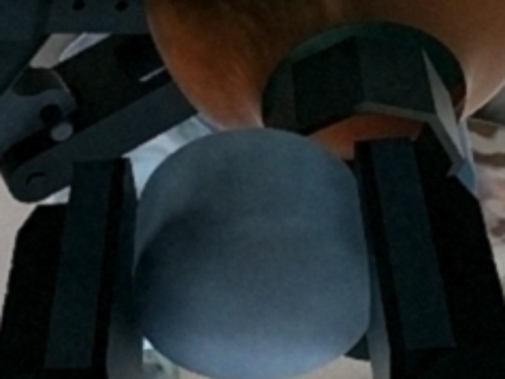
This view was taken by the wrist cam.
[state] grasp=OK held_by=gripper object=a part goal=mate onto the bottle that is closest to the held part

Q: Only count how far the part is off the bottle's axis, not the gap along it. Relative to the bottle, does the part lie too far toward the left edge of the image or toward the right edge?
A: It lies too far toward the left edge.
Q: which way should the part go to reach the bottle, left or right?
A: right
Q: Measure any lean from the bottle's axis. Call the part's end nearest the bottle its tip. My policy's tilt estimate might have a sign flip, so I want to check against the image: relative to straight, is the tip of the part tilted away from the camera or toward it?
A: The tip is tilted away from the camera.
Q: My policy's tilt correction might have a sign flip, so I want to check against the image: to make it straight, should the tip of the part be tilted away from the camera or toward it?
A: The tip should be tilted toward the camera.
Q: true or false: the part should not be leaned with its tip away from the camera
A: true
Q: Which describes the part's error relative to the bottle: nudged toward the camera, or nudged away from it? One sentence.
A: It's nudged away from the camera.
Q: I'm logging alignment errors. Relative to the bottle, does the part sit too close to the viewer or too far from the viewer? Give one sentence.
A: It sits too far from the viewer.
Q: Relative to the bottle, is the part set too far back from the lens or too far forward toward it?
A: Too far back from the lens, 1.3 mm.
